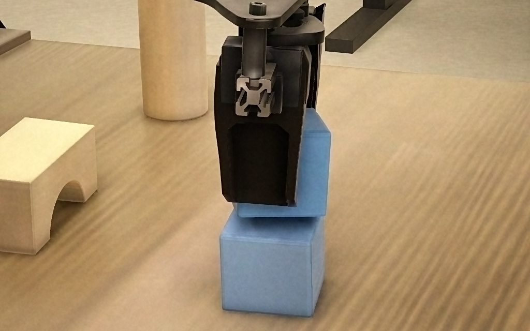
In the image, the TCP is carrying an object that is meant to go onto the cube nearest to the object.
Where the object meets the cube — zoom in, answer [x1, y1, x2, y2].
[170, 111, 390, 331]
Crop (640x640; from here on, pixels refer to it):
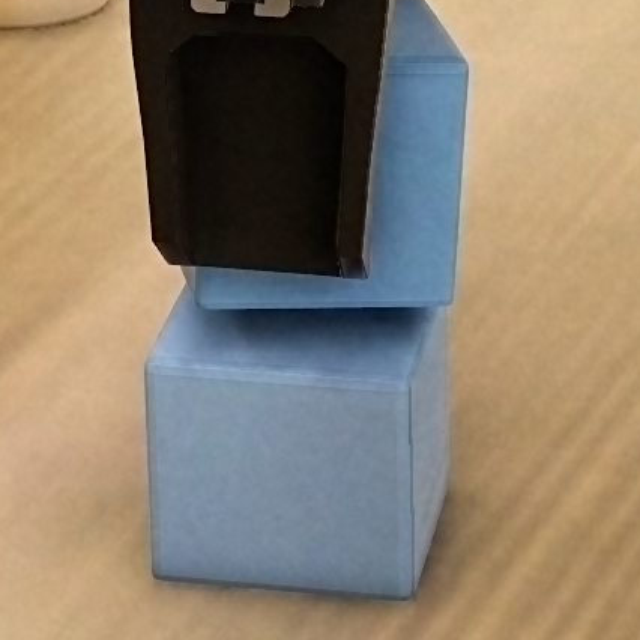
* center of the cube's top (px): (298, 312)
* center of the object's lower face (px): (303, 260)
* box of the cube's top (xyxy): [137, 251, 451, 378]
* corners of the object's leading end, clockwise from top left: (157, 216), (404, 214), (457, 306), (194, 310)
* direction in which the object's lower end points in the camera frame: [-0.05, 0.95, 0.32]
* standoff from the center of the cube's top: 3.4 mm
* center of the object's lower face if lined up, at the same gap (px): (298, 284)
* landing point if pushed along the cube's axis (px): (303, 288)
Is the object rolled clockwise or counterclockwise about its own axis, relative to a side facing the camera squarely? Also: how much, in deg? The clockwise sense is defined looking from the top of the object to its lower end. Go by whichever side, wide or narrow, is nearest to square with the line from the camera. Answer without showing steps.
counterclockwise, 11°
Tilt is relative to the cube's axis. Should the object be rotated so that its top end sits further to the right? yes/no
no
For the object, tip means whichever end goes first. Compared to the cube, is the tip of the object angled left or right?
Left.
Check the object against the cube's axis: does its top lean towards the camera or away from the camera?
away
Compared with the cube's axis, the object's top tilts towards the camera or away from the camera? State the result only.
away
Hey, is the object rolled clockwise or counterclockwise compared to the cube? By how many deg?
counterclockwise, 21°
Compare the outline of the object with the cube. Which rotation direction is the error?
Counterclockwise
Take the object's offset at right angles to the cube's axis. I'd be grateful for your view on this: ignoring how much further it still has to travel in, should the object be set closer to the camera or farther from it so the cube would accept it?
closer
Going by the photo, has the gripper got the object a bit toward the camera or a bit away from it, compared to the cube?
A bit away from the camera, 6.5 mm.
